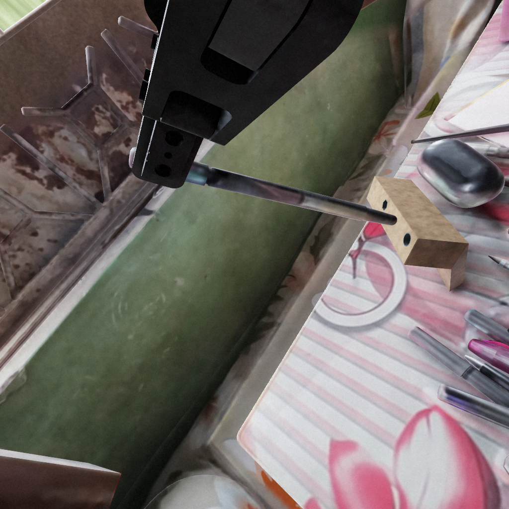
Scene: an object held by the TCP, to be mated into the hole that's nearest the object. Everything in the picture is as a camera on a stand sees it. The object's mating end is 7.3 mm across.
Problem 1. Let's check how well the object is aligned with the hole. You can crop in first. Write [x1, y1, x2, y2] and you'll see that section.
[340, 170, 440, 270]
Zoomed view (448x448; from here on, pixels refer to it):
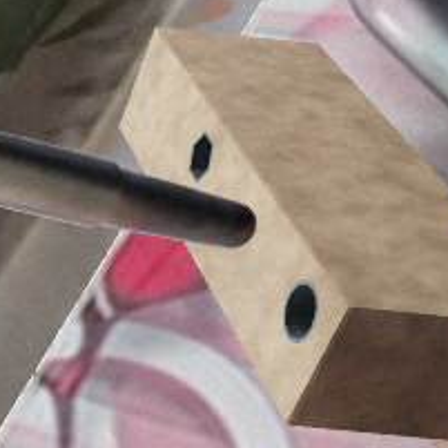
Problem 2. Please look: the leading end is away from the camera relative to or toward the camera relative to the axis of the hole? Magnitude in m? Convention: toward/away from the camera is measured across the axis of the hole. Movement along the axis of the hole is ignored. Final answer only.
0.0016 m toward
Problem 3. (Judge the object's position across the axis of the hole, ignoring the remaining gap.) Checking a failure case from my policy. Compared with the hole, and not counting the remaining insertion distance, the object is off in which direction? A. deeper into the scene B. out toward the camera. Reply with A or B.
B
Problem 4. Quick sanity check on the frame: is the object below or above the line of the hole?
Above
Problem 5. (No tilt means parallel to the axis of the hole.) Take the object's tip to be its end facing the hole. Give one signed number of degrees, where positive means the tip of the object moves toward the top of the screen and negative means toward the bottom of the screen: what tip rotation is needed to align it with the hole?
5.4
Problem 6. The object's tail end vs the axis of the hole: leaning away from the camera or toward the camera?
toward
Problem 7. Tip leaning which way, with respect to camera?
Away from the camera.
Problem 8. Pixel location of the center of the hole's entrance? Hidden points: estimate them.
[300, 311]
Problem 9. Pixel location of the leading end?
[242, 227]
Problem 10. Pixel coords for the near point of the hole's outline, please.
[315, 314]
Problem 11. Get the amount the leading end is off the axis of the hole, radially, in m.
0.0111
